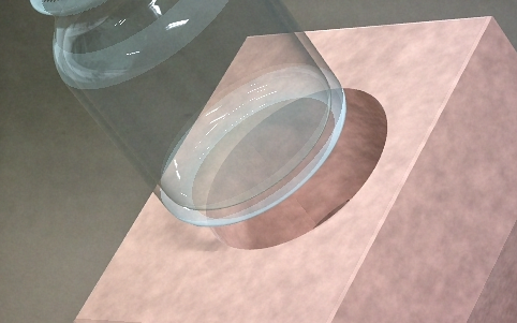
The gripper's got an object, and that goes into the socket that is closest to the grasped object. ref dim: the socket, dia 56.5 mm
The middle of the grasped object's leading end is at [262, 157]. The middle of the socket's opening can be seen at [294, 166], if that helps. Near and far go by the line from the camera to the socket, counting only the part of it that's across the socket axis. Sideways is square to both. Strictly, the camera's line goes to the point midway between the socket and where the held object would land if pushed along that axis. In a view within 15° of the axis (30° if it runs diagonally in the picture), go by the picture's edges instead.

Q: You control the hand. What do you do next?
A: Tilt the object's back end 3° closer to the camera, pivoting on its leading end. Move the object 5.1 mm right and 4.9 mm farther from the camera. Then push it straight in.
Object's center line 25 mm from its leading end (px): [210, 89]
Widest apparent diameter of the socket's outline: 212 px
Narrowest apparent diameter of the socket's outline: 117 px
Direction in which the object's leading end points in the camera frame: [0.52, 0.68, 0.51]
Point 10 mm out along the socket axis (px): [275, 142]
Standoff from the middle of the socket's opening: 12.0 mm
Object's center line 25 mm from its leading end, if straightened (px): [210, 92]
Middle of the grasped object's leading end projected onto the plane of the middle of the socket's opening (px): [286, 186]
